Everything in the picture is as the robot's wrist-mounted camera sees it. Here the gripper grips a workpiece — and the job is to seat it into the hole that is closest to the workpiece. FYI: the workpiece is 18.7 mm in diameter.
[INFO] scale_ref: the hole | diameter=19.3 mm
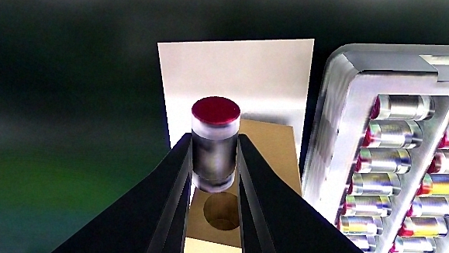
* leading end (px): (212, 175)
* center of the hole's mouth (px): (224, 209)
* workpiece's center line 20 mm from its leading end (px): (214, 137)
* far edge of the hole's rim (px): (225, 191)
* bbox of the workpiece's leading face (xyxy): [190, 159, 234, 194]
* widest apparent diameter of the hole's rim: 43 px
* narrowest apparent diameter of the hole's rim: 38 px
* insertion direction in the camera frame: [-0.06, 0.90, 0.43]
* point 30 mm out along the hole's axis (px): (229, 161)
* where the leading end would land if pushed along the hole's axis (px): (210, 208)
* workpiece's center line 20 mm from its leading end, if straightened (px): (215, 139)

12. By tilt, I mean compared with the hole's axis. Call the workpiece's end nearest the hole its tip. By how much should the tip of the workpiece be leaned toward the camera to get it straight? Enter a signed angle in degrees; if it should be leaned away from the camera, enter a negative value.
-3°

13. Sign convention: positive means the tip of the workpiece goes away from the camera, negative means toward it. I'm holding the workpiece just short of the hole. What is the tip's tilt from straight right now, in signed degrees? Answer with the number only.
-3
